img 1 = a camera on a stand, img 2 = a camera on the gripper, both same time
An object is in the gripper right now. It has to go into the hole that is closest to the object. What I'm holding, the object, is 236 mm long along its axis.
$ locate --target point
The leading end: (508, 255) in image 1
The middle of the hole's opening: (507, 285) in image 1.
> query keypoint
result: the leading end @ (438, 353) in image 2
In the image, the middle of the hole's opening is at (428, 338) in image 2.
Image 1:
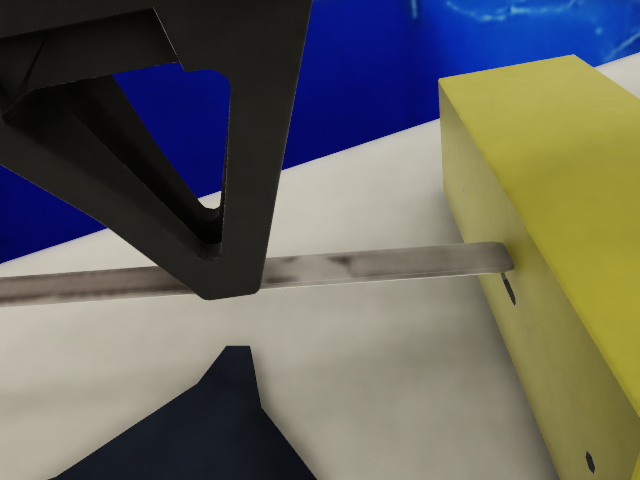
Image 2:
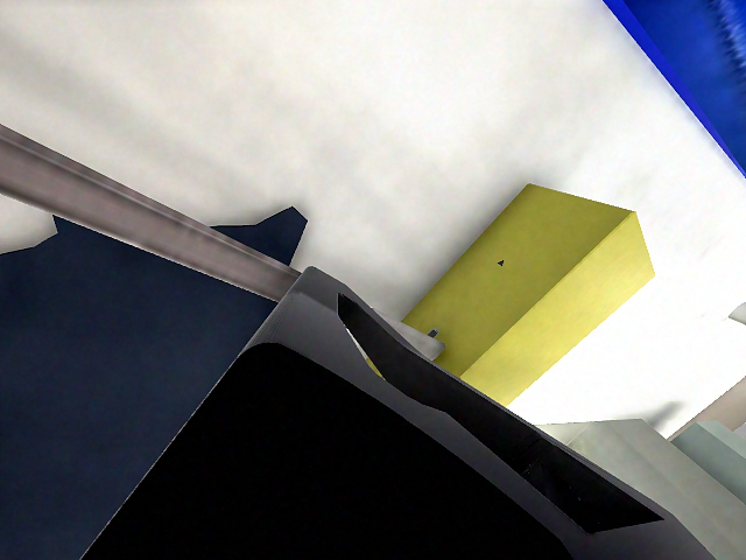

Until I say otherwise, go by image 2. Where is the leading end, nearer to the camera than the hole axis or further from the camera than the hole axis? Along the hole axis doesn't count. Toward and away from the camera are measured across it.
nearer
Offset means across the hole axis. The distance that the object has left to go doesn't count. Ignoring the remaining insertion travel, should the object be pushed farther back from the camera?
Yes.
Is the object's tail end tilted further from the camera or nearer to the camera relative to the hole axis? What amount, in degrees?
5° nearer
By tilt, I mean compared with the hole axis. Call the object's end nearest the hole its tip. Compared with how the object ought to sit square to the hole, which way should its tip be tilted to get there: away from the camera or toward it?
Toward it
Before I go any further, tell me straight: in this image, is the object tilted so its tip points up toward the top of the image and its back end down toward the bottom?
Yes
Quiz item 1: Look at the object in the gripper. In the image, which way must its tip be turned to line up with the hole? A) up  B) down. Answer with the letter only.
B
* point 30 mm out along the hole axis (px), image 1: (392, 301)
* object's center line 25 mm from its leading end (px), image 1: (407, 262)
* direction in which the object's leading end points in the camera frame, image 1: [1.00, -0.07, -0.04]
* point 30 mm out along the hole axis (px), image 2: (387, 315)
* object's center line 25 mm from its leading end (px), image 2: (405, 338)
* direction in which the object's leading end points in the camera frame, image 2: [0.68, 0.40, 0.62]
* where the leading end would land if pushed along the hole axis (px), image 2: (438, 353)
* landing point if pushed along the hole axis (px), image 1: (509, 255)
